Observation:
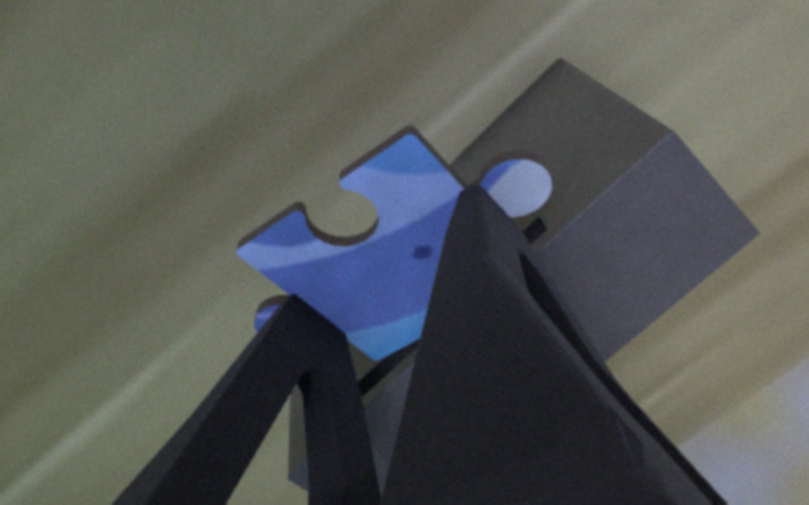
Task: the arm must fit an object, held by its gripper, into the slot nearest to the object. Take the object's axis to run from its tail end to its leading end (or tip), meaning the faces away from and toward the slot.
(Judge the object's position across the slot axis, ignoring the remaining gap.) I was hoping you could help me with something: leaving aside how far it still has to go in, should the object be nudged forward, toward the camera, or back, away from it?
back
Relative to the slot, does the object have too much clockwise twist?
Yes.
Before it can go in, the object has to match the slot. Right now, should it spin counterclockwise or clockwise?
counterclockwise
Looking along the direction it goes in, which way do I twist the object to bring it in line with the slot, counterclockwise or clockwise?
Twist it 15° counterclockwise.
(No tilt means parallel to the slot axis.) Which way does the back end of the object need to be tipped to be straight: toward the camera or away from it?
The back end needs to be tipped away from the camera.
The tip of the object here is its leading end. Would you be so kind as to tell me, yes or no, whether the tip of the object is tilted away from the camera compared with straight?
Yes
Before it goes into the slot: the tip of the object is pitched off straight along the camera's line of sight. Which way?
Away from the lens
